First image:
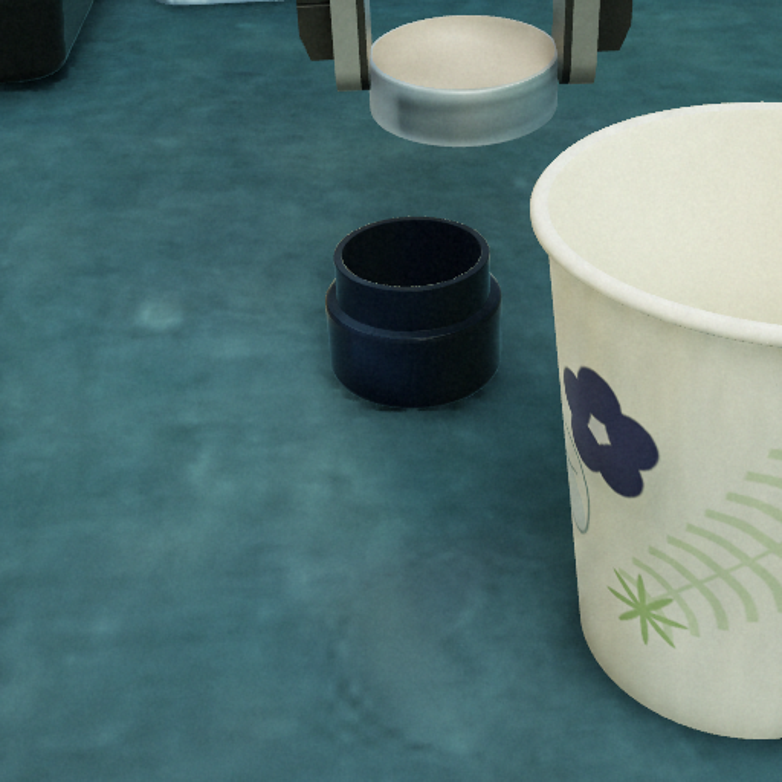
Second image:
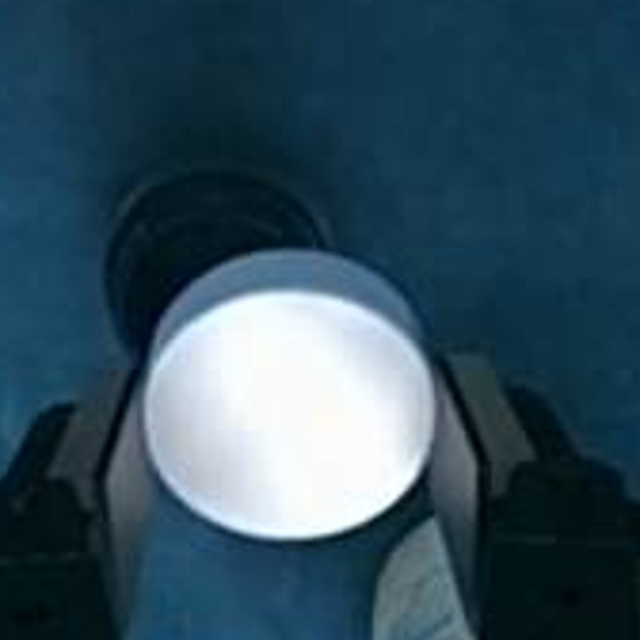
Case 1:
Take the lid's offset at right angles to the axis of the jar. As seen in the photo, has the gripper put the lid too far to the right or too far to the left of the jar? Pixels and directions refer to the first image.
It has put it too far to the right.

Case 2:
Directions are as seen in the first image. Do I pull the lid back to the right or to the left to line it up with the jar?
left

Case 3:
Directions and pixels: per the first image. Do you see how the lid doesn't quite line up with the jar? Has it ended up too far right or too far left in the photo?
It's ended up too far right.

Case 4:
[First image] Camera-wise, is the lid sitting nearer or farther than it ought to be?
farther

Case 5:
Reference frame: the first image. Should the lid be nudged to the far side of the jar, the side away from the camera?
No

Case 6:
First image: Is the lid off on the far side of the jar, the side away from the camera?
Yes

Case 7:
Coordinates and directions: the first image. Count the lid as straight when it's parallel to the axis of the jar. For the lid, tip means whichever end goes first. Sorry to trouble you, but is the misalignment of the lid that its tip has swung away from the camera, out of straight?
Yes

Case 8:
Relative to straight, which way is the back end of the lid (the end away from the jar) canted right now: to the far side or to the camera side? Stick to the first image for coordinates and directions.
Camera side
